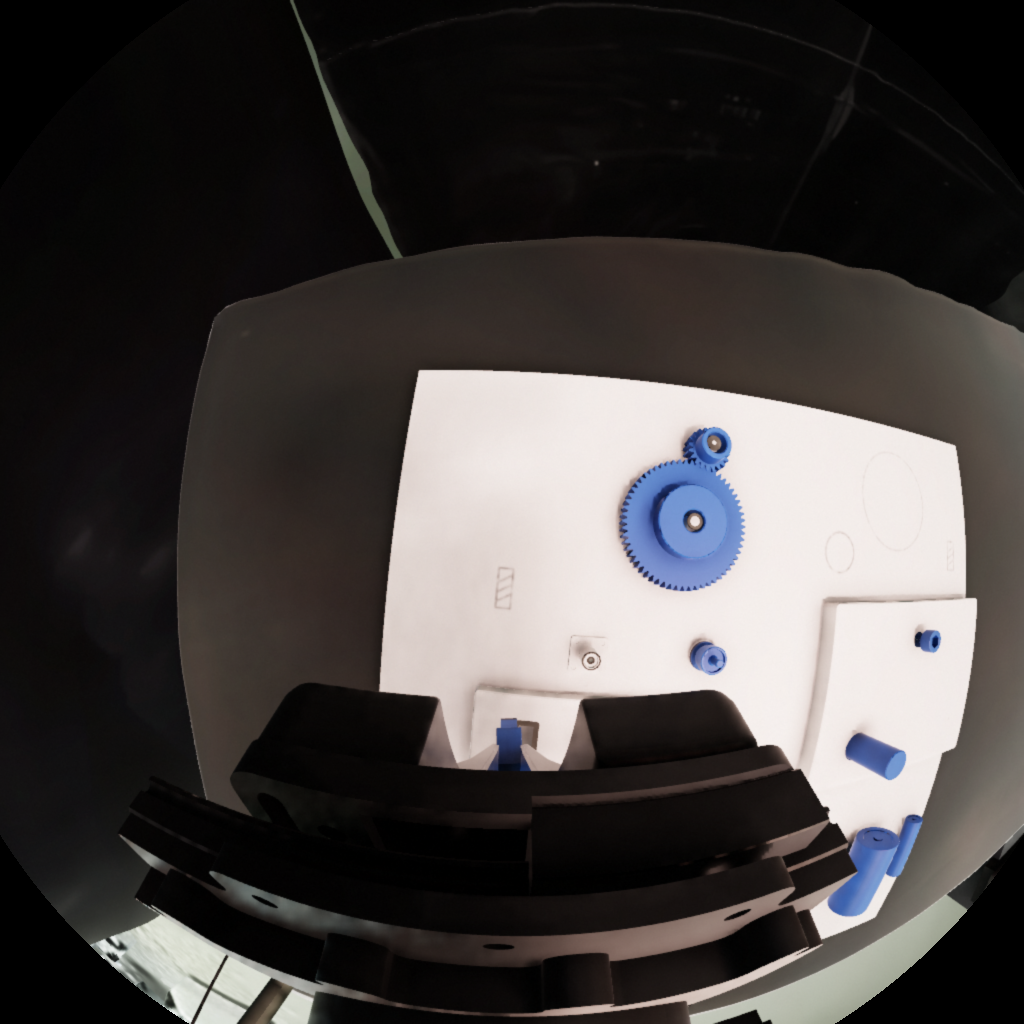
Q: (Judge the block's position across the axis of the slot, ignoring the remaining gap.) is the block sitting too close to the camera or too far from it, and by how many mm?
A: too close to the camera, 11.2 mm
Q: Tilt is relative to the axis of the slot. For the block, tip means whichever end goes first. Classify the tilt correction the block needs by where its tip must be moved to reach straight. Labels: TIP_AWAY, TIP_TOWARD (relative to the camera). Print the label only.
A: TIP_AWAY
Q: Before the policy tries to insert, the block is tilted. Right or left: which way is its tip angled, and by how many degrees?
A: Left, 7.2 degrees
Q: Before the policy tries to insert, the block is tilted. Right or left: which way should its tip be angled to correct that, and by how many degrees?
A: Right, 7.2 degrees
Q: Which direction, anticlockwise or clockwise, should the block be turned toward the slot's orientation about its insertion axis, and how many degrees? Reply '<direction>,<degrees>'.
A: clockwise,6.7
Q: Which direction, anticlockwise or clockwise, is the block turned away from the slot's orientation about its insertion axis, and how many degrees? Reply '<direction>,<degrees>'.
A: anticlockwise,6.7
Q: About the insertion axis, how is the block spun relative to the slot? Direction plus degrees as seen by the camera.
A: CCW 6.7°
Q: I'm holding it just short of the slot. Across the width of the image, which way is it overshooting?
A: To the left.
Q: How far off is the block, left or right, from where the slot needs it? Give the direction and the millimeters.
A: 6.8 mm left
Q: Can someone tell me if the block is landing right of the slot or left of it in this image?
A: It's landing left of it.
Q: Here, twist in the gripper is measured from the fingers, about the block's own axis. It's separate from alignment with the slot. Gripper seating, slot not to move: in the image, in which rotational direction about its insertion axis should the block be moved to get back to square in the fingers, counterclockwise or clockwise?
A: Clockwise
